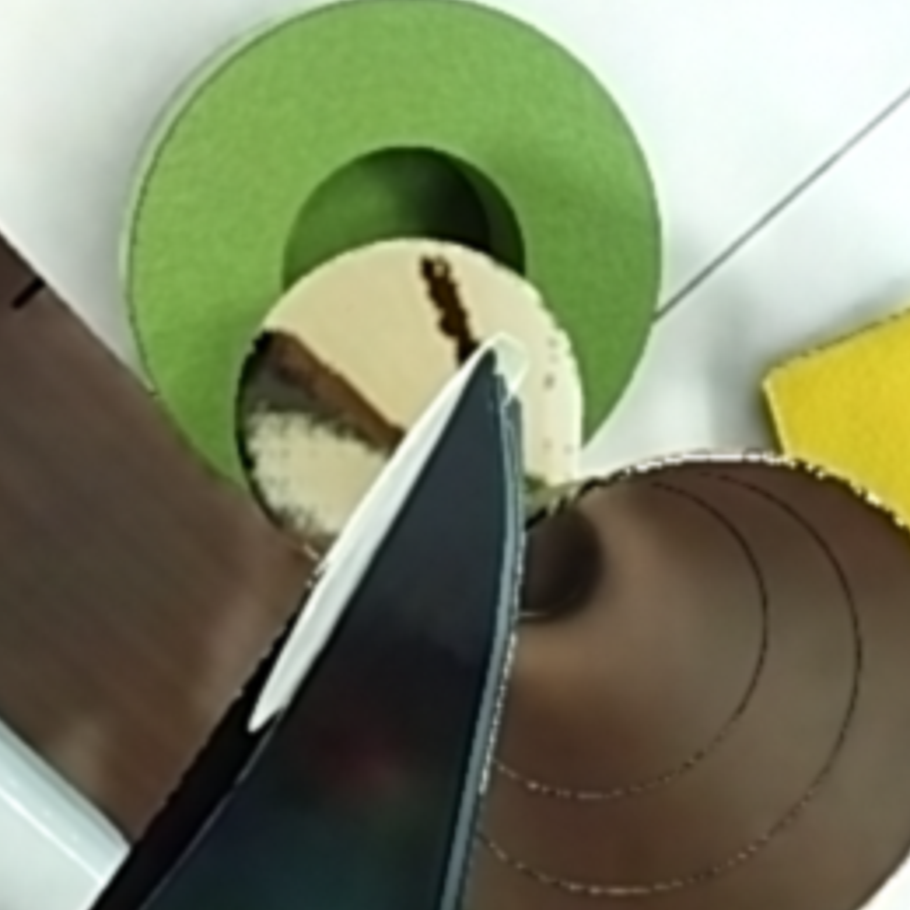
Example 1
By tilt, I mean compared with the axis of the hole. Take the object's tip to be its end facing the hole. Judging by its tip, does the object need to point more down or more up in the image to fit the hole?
up

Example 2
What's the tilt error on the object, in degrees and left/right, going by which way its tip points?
3° right

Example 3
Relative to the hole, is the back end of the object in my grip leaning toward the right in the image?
No

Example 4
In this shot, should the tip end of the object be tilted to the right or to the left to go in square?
It should be tilted to the left.

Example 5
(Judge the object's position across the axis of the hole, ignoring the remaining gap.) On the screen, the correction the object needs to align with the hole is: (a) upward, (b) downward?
(a) upward

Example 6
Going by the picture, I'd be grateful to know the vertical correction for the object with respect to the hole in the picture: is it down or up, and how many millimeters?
Up, 5.1 mm

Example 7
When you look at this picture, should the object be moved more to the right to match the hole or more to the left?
right
